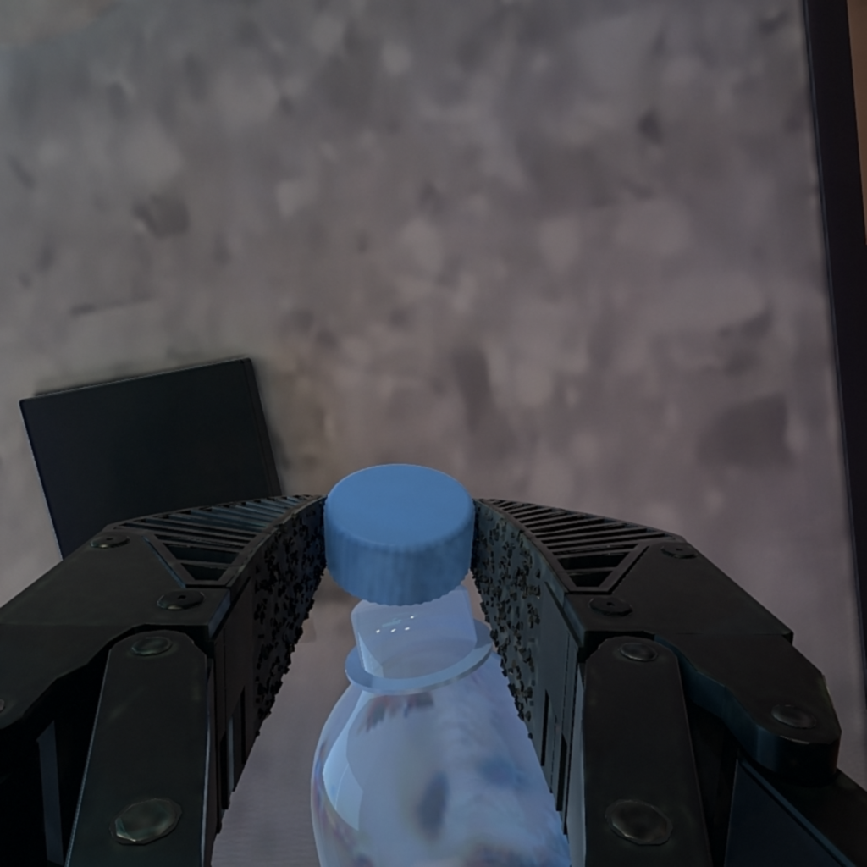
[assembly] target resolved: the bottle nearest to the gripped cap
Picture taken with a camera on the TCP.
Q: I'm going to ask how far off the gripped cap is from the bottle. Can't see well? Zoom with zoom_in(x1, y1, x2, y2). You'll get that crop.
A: zoom_in(320, 490, 570, 740)
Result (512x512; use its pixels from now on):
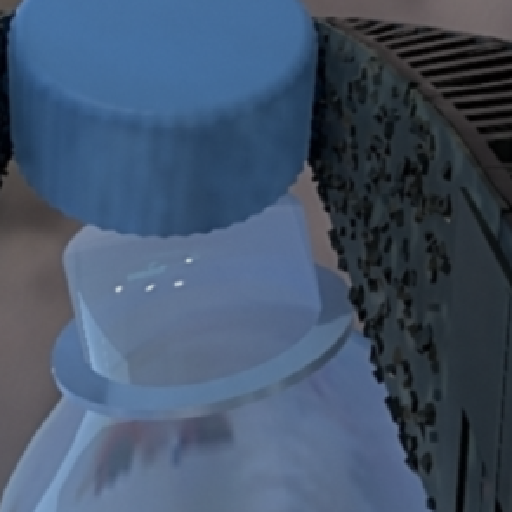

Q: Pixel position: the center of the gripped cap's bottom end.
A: (161, 134)

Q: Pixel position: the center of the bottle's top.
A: (183, 231)

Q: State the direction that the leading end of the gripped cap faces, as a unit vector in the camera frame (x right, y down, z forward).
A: [-0.04, 0.87, 0.48]

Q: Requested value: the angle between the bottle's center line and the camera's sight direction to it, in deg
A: 67

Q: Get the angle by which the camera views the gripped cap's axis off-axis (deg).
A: 51

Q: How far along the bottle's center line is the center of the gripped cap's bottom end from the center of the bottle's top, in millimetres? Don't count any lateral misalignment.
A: 10.6 mm

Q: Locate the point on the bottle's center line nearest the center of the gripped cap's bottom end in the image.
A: (164, 135)

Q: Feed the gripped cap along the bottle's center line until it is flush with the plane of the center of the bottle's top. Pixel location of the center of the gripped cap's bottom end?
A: (181, 230)

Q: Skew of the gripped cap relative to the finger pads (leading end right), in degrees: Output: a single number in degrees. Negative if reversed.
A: 0

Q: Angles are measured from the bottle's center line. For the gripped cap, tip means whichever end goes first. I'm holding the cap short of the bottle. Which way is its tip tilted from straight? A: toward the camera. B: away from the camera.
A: B

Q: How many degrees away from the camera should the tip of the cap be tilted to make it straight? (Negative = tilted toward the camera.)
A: -21°

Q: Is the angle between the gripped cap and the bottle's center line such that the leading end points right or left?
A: Left

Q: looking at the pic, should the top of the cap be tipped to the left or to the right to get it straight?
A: left
